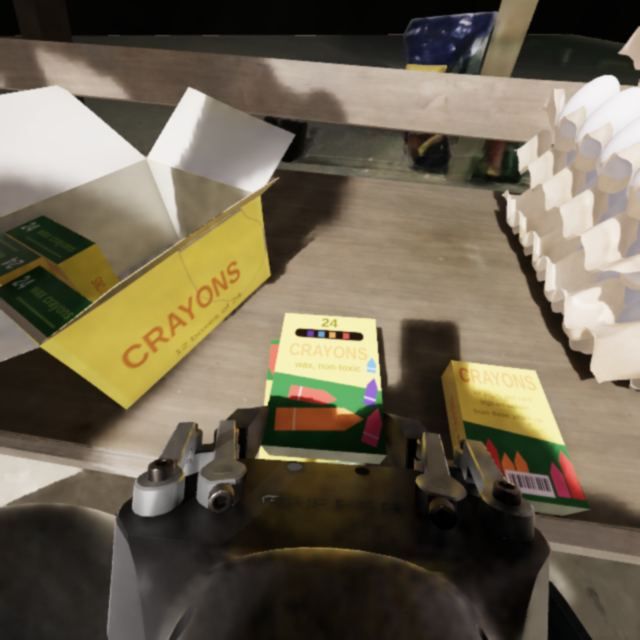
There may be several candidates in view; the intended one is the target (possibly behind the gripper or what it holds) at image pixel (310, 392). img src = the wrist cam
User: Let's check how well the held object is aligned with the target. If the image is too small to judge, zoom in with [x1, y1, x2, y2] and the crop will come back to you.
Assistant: [170, 280, 430, 540]
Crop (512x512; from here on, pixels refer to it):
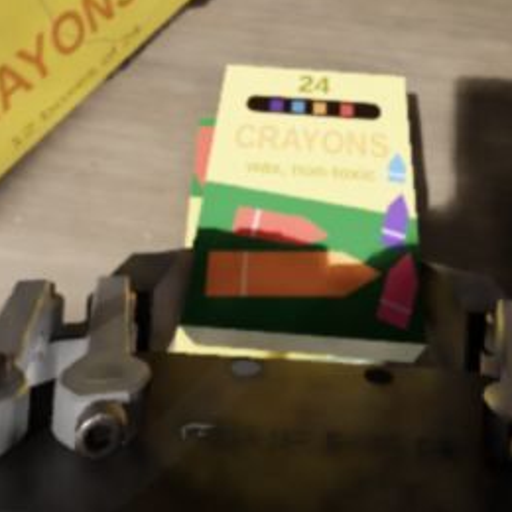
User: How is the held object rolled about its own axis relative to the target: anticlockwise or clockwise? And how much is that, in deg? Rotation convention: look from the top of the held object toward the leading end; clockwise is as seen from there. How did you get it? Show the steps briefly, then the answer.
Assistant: Across its leading end, its midline runs from [217, 206] to [402, 219]
Matched to the target, that would run from [216, 213] to [402, 212]
So it's rolled about 5° clockwise
Final answer: 5° clockwise
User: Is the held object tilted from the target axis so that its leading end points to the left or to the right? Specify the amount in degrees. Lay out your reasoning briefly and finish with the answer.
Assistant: Leading end at [310, 213]
20 mm back along its center line: [312, 186]
If it were straight, that would be at [313, 187]
The difference has a component of 0.7 px to the left
At about 2.96 px/mm, that's 0.7 / 2.96 = 0.2 mm
Its top leans asin(0.2 / 20) = 1° that way, so its leading end points to the right
Final answer: 1° right
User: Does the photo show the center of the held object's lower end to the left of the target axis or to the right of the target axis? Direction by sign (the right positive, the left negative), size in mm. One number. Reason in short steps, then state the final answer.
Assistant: Leading end at [310, 213], target at [277, 221]
Gap along the axis ≈ 10.1 mm
Pushed straight on, it lands at [308, 224]
Its miss has a component of 31.0 px to the right
Scale that way ≈ 2.62 px/mm
Offset = 31.0 / 2.62 = 11.8 mm
Final answer: +11.8
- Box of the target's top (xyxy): [171, 117, 382, 361]
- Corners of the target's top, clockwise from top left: [198, 117], [355, 117], [382, 358], [171, 361]
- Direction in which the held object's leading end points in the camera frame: [-0.03, 0.64, 0.77]
